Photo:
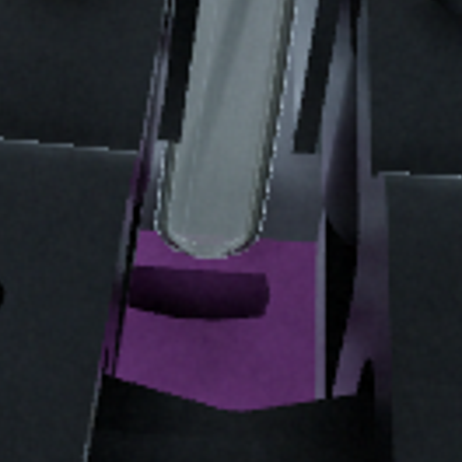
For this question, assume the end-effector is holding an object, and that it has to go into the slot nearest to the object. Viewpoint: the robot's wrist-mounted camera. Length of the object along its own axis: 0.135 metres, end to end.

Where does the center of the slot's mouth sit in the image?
(196, 294)
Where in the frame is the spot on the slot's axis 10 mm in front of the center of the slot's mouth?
(204, 232)
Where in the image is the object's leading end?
(204, 256)
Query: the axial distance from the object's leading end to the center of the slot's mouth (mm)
3.4 mm
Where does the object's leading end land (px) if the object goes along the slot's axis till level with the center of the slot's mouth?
(202, 276)
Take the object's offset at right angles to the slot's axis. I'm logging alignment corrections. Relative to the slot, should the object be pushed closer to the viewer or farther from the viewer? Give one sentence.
It should be pushed closer to the viewer.
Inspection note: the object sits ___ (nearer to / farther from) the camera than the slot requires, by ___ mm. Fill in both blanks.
Farther from, 2.2 mm
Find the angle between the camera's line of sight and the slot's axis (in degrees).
36°
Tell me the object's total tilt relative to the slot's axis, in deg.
1°
